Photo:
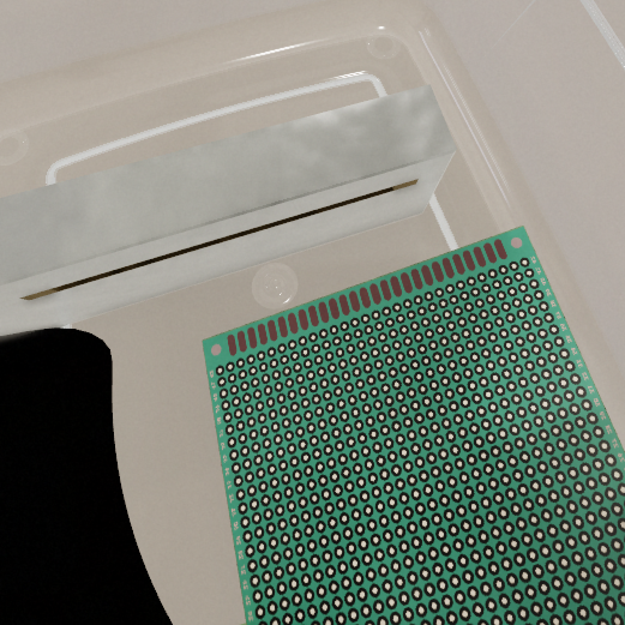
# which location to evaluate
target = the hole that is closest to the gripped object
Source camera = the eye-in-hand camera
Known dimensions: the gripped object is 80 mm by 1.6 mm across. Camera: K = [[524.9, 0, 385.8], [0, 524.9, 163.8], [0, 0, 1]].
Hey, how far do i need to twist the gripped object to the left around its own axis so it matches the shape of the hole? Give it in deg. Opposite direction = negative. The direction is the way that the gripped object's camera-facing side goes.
-13
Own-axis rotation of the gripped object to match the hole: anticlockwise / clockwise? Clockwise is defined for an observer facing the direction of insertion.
Clockwise
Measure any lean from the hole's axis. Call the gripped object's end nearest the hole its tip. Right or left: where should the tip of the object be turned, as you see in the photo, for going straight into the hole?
left
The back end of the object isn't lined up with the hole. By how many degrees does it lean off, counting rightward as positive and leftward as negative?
-2°
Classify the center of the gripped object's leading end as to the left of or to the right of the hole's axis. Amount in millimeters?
Right, 25.5 mm
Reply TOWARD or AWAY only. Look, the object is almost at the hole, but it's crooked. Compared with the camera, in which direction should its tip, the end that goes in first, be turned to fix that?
TOWARD
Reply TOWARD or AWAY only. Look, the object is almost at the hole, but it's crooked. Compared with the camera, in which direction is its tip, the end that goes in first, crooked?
AWAY
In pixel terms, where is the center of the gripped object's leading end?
(361, 283)
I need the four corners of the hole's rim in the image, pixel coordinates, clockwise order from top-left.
(50, 289), (394, 186), (393, 190), (58, 291)
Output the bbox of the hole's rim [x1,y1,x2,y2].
[50, 186, 394, 291]
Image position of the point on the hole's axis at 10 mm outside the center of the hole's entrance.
(244, 276)
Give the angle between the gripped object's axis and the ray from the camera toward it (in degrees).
77°
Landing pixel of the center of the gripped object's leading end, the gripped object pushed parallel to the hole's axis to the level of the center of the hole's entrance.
(336, 203)
